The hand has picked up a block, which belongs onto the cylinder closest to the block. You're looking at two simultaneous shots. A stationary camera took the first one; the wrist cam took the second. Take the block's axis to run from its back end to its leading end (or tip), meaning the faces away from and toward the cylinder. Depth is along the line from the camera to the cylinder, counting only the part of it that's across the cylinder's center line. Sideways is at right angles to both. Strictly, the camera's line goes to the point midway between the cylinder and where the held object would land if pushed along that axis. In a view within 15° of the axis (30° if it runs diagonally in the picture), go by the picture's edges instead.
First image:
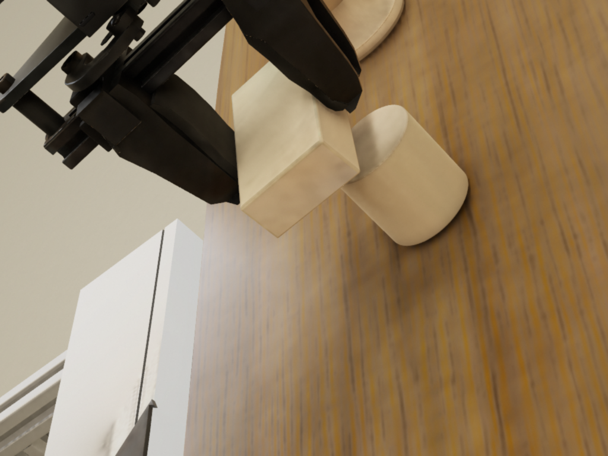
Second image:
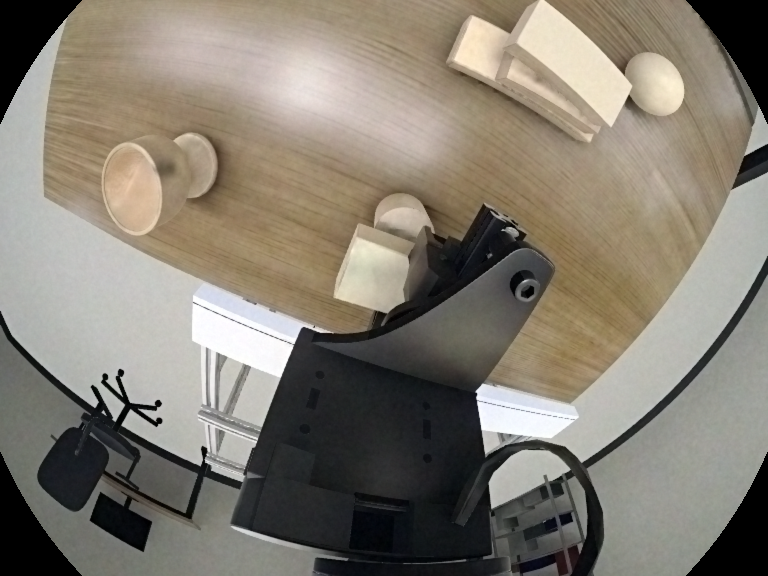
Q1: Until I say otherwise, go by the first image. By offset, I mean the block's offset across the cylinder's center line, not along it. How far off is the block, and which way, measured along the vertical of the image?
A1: 12.2 mm toward the bottom
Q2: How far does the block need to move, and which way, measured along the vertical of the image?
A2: 12.2 mm toward the top
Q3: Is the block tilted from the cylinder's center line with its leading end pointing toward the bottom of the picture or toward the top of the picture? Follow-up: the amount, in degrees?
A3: 4 deg up
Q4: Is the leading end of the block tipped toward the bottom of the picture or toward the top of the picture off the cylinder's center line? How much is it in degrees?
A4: 4 deg up
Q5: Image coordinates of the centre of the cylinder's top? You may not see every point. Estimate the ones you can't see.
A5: (367, 143)
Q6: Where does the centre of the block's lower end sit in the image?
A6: (308, 145)
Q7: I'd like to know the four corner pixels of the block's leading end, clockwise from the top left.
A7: (264, 122), (336, 59), (361, 171), (277, 241)
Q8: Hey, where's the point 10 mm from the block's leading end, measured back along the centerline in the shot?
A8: (283, 124)
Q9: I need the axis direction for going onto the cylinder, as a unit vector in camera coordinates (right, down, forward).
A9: [0.65, 0.60, 0.46]
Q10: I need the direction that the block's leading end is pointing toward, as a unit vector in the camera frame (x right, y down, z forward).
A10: [0.69, 0.55, 0.47]
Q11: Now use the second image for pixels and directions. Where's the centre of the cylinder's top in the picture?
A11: (404, 236)
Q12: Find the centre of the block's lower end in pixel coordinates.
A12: (410, 273)
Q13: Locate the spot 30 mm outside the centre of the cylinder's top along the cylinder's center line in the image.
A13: (410, 266)
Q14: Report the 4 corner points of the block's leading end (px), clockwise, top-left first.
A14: (358, 222), (481, 268), (450, 314), (336, 278)
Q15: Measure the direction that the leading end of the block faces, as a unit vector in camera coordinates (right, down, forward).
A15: [-0.02, -0.59, 0.81]
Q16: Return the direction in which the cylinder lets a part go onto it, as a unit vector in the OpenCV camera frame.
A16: [-0.01, -0.54, 0.84]
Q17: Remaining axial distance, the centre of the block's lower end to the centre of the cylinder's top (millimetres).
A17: 14.2 mm
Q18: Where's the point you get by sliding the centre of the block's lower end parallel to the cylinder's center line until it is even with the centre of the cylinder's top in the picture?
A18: (407, 259)
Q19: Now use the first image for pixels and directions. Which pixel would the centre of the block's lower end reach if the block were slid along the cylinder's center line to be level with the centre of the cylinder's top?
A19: (340, 176)
